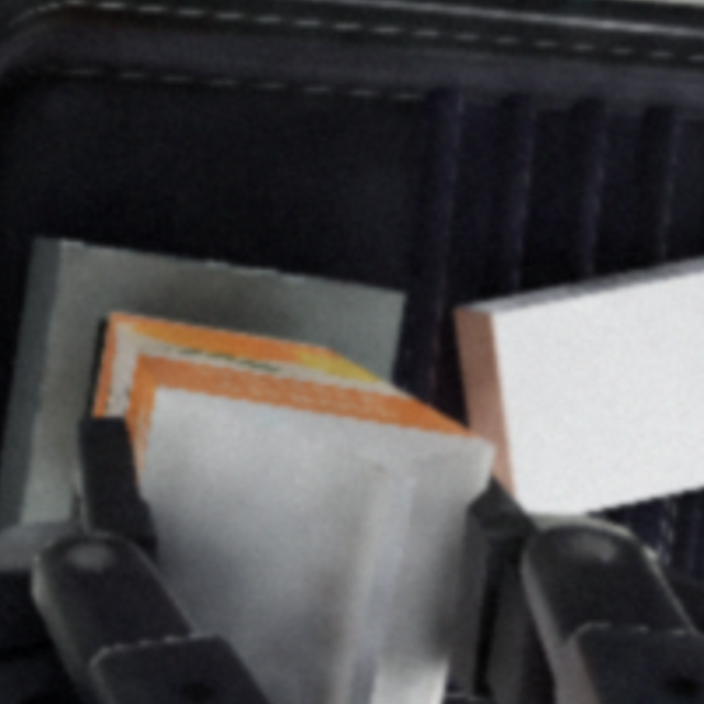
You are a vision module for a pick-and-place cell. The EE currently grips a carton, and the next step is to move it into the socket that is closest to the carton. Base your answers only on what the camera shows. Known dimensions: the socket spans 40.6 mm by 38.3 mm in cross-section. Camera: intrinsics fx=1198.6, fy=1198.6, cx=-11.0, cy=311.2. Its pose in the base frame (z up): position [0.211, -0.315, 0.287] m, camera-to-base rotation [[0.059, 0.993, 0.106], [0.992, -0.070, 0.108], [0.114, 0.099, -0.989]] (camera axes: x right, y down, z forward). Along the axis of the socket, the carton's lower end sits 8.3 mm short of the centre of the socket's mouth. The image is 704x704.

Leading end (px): (200,430)
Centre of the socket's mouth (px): (189,434)
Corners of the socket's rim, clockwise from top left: (99,318), (309,347), (275,545), (68,521)
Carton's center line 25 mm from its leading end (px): (223,462)
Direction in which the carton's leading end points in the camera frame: [0.03, -0.11, 0.99]
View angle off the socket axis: 20°
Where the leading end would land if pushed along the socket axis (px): (187,421)
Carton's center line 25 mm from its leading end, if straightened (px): (245,460)
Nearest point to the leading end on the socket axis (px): (202,443)

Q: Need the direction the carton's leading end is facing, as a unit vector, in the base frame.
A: [0.00, 0.14, -0.99]

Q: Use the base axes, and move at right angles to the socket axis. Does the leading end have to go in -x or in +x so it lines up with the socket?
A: +x

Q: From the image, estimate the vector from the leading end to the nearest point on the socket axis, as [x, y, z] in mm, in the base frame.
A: [2.5, 0.2, 0.0]

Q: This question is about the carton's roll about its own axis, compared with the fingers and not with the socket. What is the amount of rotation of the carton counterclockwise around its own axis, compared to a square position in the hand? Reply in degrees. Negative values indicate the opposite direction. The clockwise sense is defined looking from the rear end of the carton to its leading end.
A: -11

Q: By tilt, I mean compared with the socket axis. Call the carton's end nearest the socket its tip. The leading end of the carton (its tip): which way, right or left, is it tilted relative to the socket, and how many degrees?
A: Right, 8°

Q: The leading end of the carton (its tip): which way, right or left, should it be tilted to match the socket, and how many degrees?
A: Left, 8°

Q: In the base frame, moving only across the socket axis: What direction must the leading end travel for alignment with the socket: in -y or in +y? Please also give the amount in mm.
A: 0 mm

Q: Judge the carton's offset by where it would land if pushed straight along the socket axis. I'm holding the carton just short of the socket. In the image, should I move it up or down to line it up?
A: down

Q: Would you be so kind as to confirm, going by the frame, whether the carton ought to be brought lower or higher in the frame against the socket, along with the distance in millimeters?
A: Lower, 2 mm
